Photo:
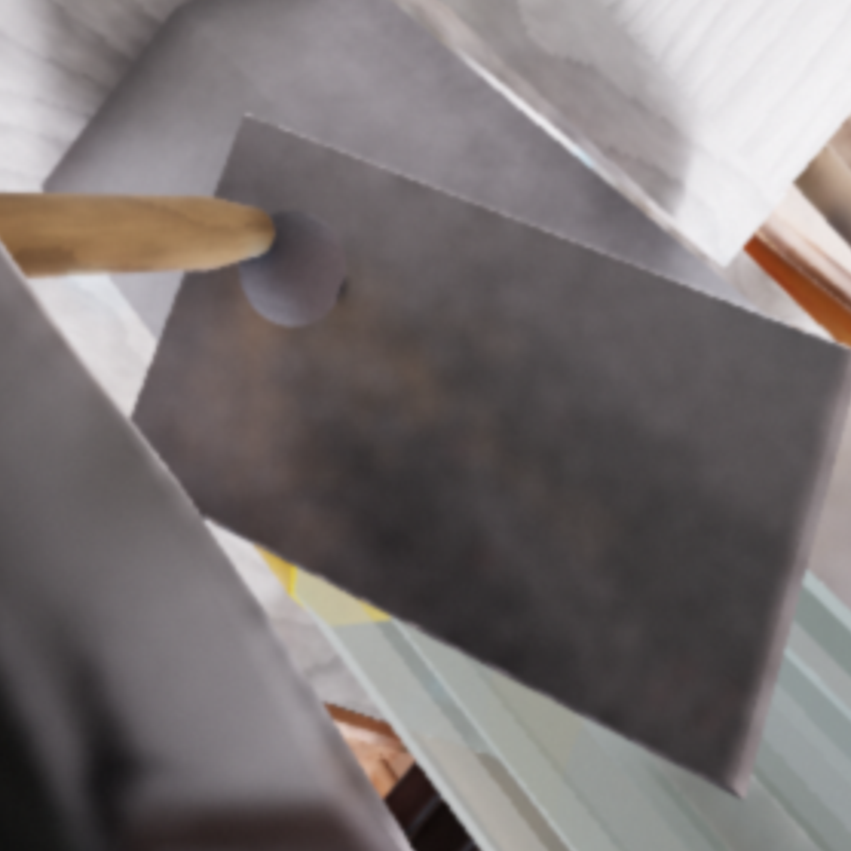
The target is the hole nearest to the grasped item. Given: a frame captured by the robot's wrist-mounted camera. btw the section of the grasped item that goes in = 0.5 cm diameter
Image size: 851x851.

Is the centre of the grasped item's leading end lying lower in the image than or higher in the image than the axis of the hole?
Higher
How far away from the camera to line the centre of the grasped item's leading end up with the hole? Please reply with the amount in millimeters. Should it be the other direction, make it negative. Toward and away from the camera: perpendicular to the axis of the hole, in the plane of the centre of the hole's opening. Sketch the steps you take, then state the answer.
Leading end at (261, 231), hole at (292, 267)
Gap along the axis ≈ 0.8 mm
Pushed straight in, it lands at (264, 233)
Its miss has a component of 38.8 px away from the camera
Scale that way ≈ 13.22 px/mm
Offset = 38.8 / 13.22 = 2.9 mm
Answer: -2.9
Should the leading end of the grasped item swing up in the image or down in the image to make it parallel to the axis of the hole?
Down
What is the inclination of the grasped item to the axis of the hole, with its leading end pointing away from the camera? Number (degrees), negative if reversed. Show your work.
Leading end at (261, 231)
30 mm back along its center line: (28, 234)
If it were straight, that would be at (125, 166)
The difference has a component of 69.1 px away from the camera
At about 15.47 px/mm, that's 69.1 / 15.47 = 4.5 mm
Its back end leans asin(4.5 / 30) = 9° that way, so its leading end points towards the camera
Answer: -9
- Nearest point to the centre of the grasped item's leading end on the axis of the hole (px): (289, 266)
